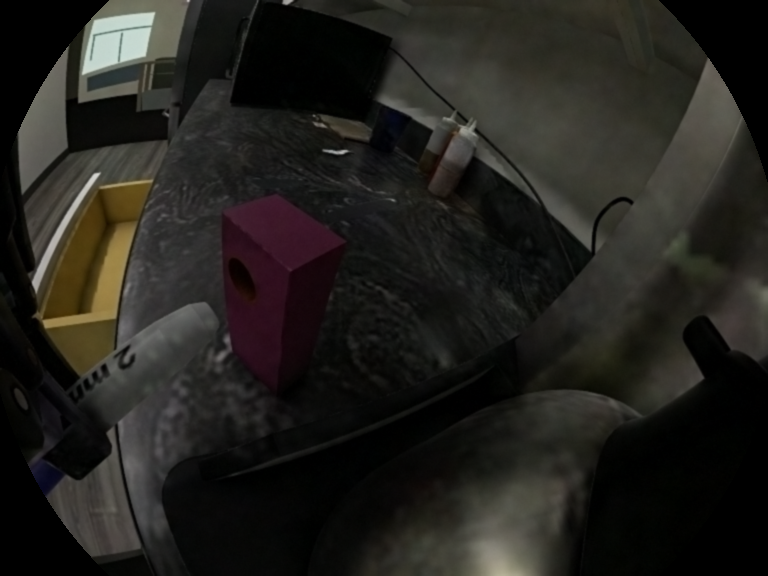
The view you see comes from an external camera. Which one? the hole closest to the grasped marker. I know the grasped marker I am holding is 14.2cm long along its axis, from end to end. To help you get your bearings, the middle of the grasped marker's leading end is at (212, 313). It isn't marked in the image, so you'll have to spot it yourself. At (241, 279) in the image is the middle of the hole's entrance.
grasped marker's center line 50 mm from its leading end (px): (109, 393)
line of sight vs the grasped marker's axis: 78°
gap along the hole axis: 23 mm
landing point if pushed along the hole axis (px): (258, 286)
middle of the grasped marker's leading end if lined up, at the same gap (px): (198, 303)
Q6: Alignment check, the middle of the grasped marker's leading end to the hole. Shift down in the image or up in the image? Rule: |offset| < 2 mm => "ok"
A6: up
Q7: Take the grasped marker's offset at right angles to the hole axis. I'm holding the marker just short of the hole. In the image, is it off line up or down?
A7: down
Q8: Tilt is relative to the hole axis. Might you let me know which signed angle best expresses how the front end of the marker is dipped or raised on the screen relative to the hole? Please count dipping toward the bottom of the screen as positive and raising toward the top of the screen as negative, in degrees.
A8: -4°
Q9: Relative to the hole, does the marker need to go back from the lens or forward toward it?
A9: Back from the lens, 13 mm.
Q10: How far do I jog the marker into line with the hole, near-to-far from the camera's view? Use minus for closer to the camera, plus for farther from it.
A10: +13 mm
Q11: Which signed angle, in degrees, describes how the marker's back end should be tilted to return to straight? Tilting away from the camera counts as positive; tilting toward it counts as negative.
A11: -3°
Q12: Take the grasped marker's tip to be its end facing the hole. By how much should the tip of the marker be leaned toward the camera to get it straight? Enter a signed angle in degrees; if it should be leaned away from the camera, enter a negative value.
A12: -3°
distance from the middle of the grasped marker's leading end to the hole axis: 14 mm
